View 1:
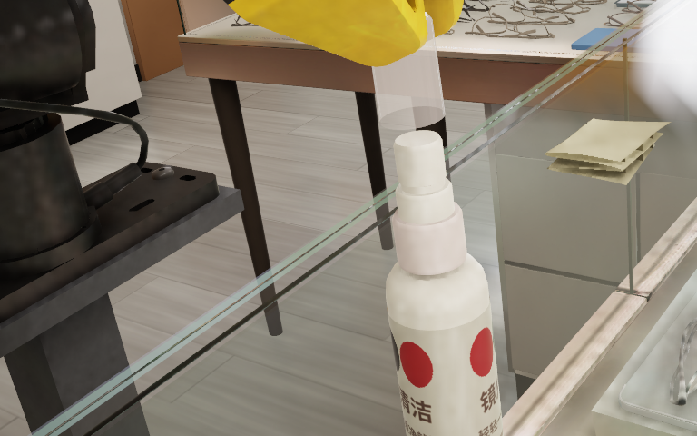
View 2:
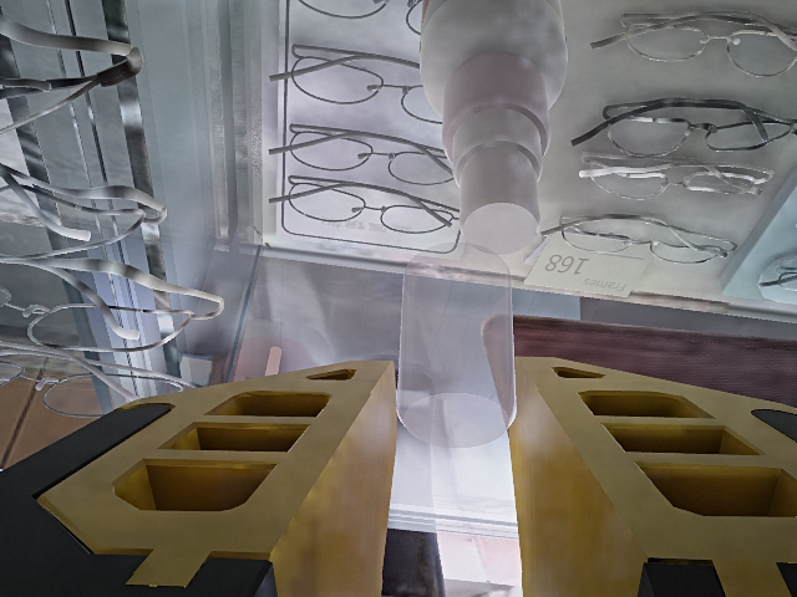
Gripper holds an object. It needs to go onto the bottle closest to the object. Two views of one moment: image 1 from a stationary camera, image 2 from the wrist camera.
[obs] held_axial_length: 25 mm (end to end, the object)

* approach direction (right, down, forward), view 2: [0.05, -0.77, 0.64]
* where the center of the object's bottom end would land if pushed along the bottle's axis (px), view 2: (457, 241)
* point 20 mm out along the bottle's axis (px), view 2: (504, 331)
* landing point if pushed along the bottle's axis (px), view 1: (416, 148)
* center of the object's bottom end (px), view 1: (412, 117)
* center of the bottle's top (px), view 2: (500, 229)
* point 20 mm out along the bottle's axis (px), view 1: (407, 63)
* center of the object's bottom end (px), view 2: (456, 279)
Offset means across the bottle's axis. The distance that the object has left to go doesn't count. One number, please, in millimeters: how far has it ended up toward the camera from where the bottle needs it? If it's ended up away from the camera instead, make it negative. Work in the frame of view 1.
+7.2 mm
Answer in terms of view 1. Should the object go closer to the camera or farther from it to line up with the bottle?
Farther
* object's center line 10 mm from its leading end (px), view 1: (406, 79)
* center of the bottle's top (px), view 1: (417, 138)
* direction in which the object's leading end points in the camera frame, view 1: [0.16, 0.90, 0.41]
